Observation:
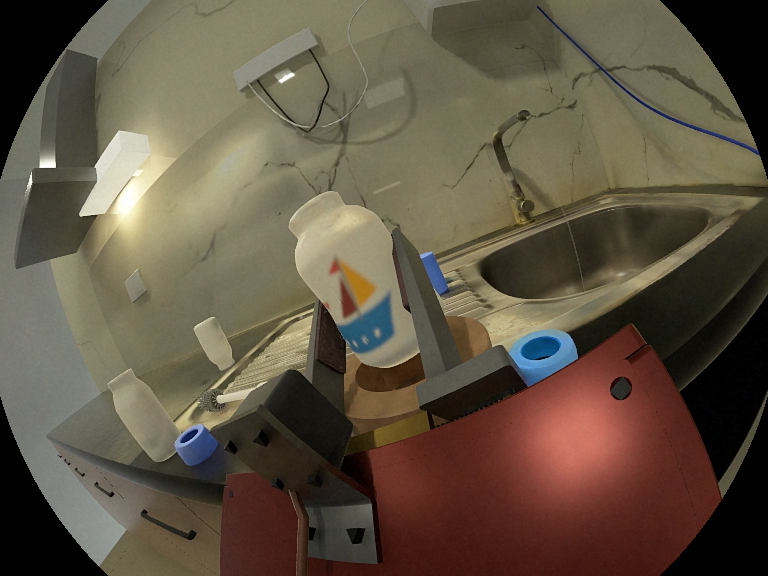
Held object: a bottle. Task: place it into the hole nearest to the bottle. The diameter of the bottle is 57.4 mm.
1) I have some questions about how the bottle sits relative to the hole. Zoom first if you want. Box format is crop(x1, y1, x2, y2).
crop(240, 120, 580, 460)
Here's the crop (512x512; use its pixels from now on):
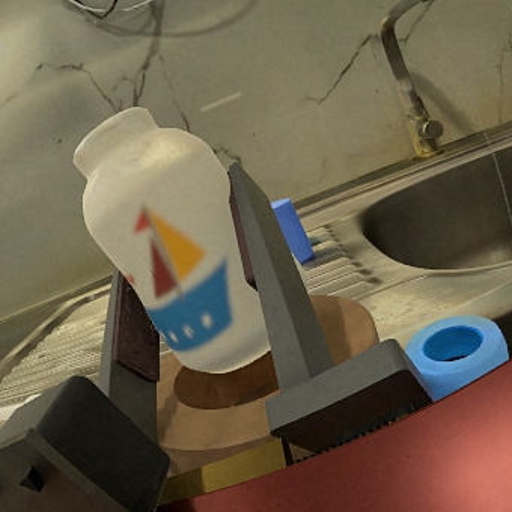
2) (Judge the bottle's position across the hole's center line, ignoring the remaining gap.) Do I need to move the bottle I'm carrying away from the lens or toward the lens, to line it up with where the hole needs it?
I need to move it toward the lens.
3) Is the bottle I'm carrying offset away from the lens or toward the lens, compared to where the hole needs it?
It's offset away from the lens.
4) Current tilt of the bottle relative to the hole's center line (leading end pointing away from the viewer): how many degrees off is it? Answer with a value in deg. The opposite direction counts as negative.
-5
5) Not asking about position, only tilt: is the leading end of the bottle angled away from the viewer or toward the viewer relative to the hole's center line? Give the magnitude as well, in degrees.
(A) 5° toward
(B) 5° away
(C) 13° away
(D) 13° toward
A
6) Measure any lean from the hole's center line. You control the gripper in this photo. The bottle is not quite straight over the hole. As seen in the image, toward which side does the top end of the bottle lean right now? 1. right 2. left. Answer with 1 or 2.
2
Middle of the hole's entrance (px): (247, 357)
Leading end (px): (258, 336)
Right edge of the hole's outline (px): (320, 324)
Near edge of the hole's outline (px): (262, 397)
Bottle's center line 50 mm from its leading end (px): (179, 230)
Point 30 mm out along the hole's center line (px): (216, 287)
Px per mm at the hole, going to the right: 2.7
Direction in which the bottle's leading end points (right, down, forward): [0.59, 0.80, 0.12]
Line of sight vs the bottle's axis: 71°
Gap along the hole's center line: 4.4 mm
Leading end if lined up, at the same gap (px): (242, 347)
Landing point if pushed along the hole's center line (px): (262, 346)
